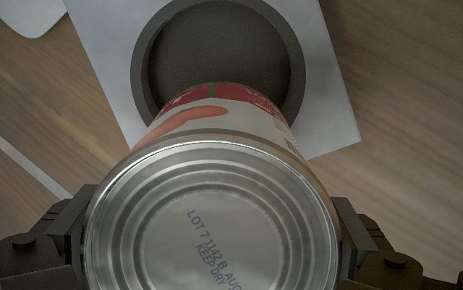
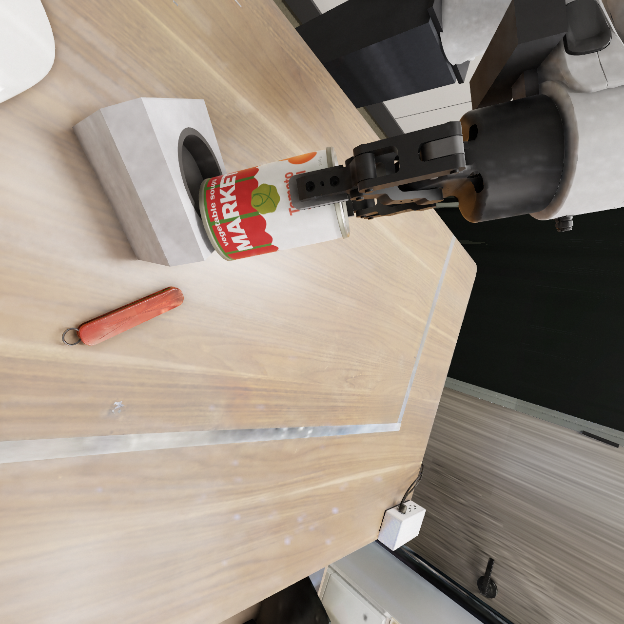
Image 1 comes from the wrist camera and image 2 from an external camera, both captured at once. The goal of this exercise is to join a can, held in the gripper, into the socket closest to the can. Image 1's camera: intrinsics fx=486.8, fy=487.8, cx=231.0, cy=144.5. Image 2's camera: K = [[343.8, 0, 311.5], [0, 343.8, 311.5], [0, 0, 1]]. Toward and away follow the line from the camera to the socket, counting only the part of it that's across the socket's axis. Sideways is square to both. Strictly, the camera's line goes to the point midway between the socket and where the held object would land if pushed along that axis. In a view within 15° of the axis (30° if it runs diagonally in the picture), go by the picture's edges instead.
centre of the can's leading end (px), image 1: x=220, y=154
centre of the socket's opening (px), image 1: x=218, y=81
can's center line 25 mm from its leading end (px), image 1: x=219, y=171
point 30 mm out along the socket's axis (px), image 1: x=215, y=94
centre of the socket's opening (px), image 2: x=206, y=181
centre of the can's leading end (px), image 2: x=220, y=221
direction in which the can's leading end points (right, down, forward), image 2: [-0.97, 0.16, 0.19]
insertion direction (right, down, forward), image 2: [-0.97, 0.13, 0.19]
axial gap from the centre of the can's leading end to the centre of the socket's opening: 4.9 mm
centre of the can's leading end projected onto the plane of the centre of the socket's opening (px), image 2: x=214, y=222
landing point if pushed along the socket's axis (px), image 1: x=220, y=151
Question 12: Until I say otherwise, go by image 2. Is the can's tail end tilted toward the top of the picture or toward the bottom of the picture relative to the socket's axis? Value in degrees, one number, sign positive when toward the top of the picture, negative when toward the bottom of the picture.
2
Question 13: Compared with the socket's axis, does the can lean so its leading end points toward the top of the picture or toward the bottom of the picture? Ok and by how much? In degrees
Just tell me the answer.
down, 2°
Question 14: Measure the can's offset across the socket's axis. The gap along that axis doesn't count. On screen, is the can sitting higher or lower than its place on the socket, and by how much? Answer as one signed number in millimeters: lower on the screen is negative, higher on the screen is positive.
-31.9 mm
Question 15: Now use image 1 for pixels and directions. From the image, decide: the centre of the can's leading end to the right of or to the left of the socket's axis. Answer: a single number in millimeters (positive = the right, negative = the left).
1.0
